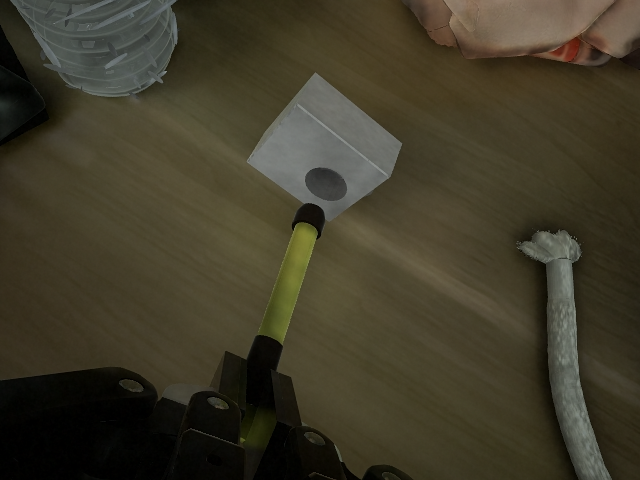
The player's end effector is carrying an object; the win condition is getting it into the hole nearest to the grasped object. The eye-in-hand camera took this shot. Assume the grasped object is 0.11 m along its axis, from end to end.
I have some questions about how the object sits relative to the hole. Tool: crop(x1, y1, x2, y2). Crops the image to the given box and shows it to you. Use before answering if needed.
crop(200, 110, 410, 320)
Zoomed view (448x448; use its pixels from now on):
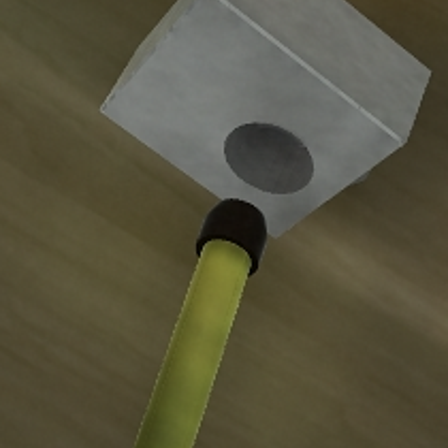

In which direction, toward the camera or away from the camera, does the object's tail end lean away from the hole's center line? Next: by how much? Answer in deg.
away, 3°

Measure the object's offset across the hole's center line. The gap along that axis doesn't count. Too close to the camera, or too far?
Too close.
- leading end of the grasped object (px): (240, 217)
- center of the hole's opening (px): (268, 159)
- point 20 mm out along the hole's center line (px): (233, 234)
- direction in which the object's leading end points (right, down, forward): [0.32, -0.77, 0.55]
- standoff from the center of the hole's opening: 18.4 mm
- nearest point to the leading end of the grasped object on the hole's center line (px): (236, 228)
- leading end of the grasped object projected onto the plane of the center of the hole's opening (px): (272, 148)
